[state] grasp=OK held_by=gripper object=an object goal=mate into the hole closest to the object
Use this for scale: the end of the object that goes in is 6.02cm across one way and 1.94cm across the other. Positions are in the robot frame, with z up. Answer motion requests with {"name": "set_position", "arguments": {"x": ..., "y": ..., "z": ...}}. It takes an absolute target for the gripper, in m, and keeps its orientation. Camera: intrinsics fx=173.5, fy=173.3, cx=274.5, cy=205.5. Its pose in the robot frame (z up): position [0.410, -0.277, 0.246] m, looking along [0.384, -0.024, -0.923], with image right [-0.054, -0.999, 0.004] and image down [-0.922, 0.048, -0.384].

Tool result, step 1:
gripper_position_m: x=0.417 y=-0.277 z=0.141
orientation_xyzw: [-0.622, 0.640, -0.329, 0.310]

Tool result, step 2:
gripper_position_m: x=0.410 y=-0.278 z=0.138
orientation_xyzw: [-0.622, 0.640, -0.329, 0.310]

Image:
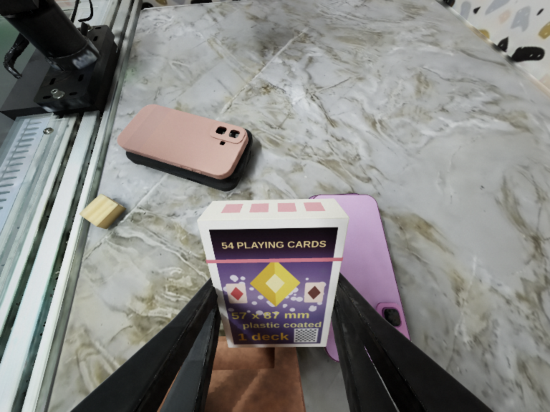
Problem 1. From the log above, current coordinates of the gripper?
x=0.410 y=-0.278 z=0.138
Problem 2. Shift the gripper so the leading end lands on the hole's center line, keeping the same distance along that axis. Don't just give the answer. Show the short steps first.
Now at x=0.410 y=-0.278 z=0.138
Move by x=0.001 y=0.035 z=-0.001
x: 0.410 + 0.001 = 0.411
y: -0.278 + 0.035 = -0.243
z: 0.138 - 0.001 = 0.137
So: {"name": "set_position", "arguments": {"x": 0.411, "y": -0.243, "z": 0.137}}
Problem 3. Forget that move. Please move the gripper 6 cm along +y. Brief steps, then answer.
Now at x=0.410 y=-0.278 z=0.138
Move by x=0.000 y=0.060 z=0.000
x: 0.410 + 0.000 = 0.410
y: -0.278 + 0.060 = -0.218
z: 0.138 + 0.000 = 0.138
So: {"name": "set_position", "arguments": {"x": 0.410, "y": -0.218, "z": 0.138}}
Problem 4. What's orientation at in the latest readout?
[-0.622, 0.640, -0.329, 0.310]
